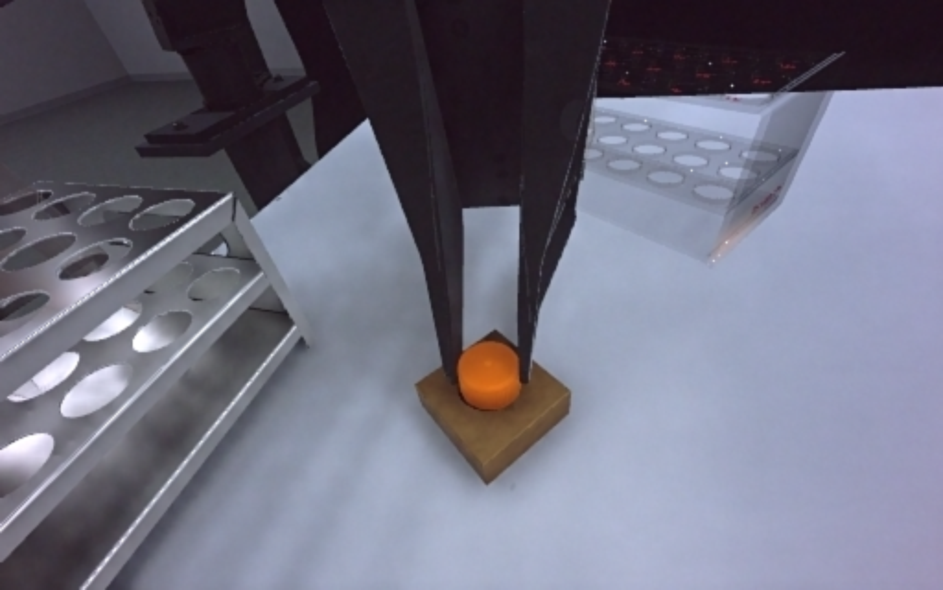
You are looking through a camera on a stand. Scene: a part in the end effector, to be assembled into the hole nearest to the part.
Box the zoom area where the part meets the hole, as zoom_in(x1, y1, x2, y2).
zoom_in(400, 310, 590, 500)
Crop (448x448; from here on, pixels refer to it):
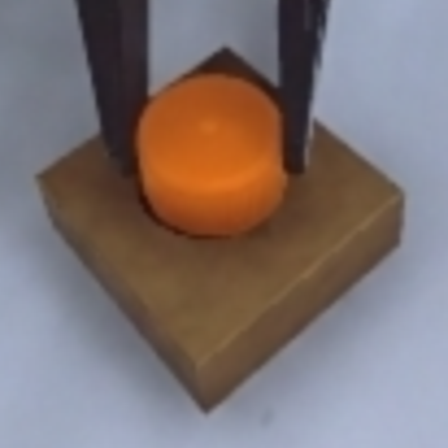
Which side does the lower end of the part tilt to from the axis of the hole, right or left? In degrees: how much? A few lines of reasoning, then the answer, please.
Lower end at (214, 174)
10 mm back along its center line: (209, 131)
If it were straight, that would be at (208, 132)
The difference has a component of 1.5 px right
At about 7.16 px/mm, that's 1.5 / 7.16 = 0.2 mm
Its rear end leans asin(0.2 / 10) = 1° that way, so its lower end points left
Final answer: left, 1°
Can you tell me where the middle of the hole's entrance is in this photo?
(209, 170)
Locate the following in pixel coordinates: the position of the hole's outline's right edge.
(285, 158)
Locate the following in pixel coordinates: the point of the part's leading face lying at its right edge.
(285, 164)
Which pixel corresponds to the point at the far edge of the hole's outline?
(200, 110)
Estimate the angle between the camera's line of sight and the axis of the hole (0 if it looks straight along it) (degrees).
35°
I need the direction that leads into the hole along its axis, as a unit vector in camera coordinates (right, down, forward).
[0.12, 0.73, 0.67]
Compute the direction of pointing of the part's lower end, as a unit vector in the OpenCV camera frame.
[0.10, 0.74, 0.66]
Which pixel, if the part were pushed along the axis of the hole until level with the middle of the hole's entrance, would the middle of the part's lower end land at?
(215, 180)
